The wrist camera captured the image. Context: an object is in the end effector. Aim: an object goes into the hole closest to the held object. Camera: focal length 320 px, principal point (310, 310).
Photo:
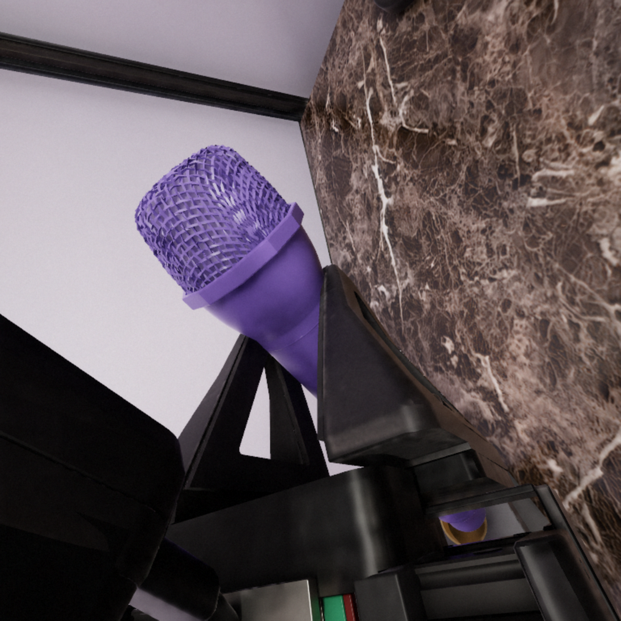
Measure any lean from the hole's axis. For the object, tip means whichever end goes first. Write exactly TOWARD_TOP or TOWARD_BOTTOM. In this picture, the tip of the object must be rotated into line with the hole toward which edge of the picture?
TOWARD_TOP

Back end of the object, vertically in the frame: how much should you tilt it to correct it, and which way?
11°, down

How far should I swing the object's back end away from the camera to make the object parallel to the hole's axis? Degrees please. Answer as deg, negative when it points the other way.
-8

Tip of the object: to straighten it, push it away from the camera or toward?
Away

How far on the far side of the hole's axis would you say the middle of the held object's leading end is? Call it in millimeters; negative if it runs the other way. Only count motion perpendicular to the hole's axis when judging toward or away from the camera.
-4.7
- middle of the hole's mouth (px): (462, 519)
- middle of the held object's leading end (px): (464, 509)
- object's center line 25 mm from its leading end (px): (448, 490)
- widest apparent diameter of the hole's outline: 51 px
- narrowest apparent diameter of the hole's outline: 40 px
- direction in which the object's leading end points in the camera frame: [0.58, 0.70, 0.41]
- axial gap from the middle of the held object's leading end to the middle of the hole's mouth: 16.0 mm
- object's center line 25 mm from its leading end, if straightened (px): (450, 502)
